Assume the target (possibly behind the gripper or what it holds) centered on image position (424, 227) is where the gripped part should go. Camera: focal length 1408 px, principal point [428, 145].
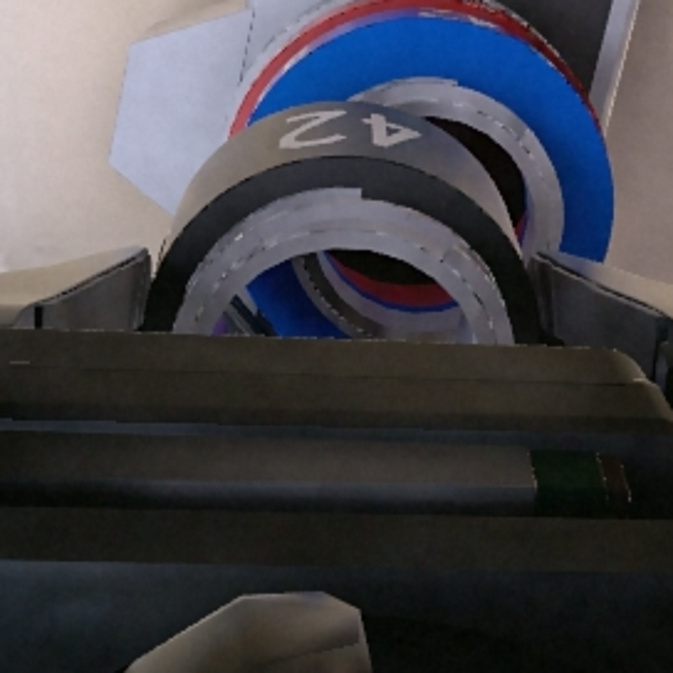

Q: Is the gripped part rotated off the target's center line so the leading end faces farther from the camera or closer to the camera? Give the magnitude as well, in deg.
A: 5.1° closer

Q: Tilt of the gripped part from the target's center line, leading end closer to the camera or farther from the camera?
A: closer

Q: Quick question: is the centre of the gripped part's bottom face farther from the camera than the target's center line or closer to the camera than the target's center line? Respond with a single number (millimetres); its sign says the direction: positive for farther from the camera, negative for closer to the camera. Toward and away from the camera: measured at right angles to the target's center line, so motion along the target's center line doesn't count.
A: 3

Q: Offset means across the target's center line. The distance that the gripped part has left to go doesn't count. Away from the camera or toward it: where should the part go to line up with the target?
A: Toward it

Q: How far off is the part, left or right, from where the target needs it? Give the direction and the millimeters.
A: 12 mm left
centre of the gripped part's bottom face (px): [342, 267]
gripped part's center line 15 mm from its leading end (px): [342, 309]
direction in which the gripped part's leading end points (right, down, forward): [-0.06, -0.29, 0.95]
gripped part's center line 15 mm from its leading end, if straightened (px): [341, 300]
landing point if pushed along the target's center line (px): [343, 253]
